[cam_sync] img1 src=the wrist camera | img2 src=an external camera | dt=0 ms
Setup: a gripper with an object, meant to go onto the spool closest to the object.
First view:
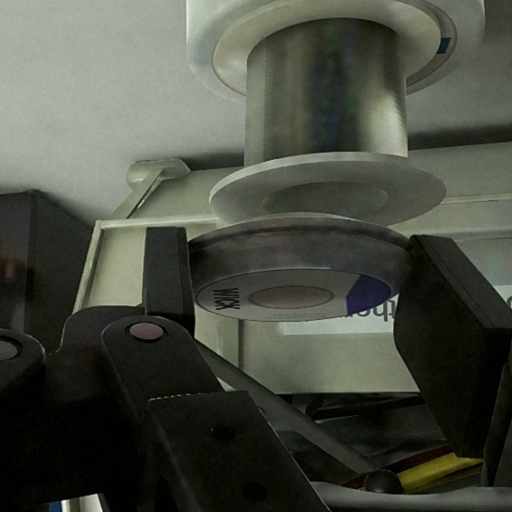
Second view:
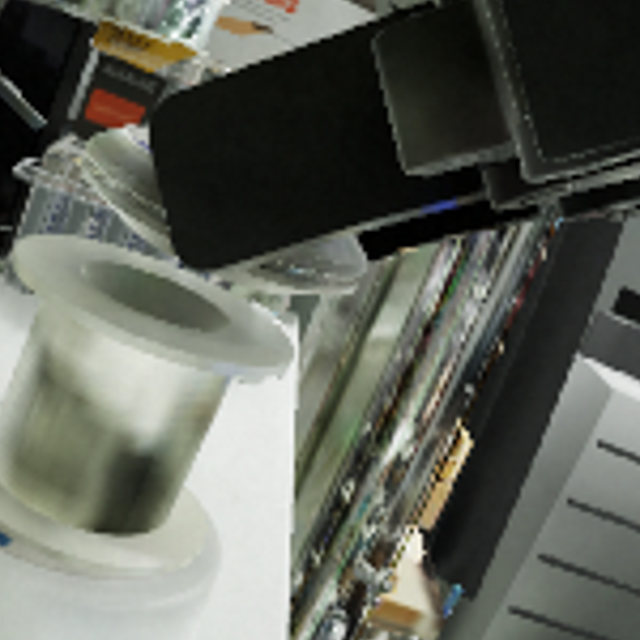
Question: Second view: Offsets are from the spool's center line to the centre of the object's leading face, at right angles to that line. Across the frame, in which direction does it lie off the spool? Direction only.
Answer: right
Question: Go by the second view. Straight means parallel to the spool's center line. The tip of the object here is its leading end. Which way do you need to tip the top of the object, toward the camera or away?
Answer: away
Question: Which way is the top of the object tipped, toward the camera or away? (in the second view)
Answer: toward
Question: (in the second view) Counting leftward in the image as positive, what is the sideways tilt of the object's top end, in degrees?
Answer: -3°
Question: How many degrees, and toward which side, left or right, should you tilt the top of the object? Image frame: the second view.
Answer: 3 degrees, left
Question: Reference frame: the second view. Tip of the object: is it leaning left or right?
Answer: Left.
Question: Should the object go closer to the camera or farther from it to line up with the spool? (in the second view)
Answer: Closer
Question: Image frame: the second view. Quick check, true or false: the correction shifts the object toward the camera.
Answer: True
